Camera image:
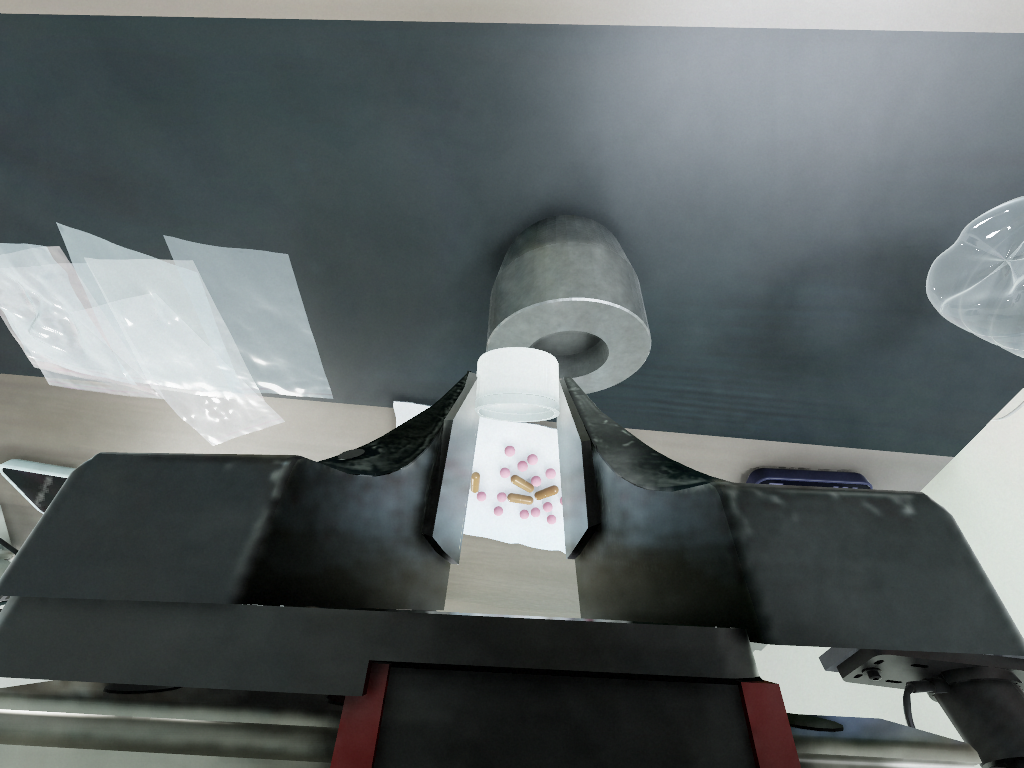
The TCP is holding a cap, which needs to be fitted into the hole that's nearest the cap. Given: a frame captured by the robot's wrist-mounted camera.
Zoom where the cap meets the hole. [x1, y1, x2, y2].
[360, 210, 650, 500]
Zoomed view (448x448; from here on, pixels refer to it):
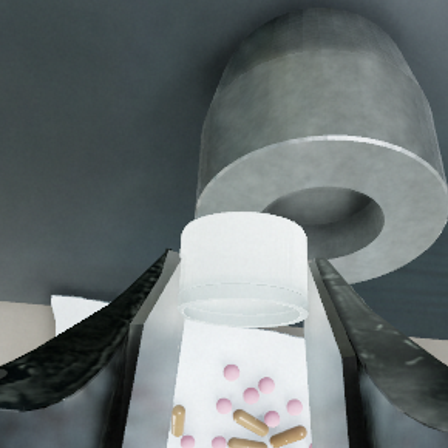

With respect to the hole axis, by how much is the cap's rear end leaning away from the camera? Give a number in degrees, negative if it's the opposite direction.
14

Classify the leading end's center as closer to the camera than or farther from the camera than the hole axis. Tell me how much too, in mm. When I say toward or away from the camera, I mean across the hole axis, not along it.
4.0 mm closer

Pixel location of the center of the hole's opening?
x=319, y=227

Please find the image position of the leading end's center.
x=243, y=233

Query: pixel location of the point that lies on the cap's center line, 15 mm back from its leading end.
x=241, y=290

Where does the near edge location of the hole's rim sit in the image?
x=322, y=185

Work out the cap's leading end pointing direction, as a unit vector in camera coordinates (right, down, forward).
[0.04, -0.95, 0.30]

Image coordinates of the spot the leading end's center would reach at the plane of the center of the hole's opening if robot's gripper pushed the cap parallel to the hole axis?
x=244, y=219

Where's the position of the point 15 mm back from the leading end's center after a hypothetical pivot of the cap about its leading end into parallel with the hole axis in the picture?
x=242, y=284

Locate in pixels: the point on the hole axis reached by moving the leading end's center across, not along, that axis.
x=320, y=240

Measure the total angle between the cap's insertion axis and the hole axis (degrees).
14
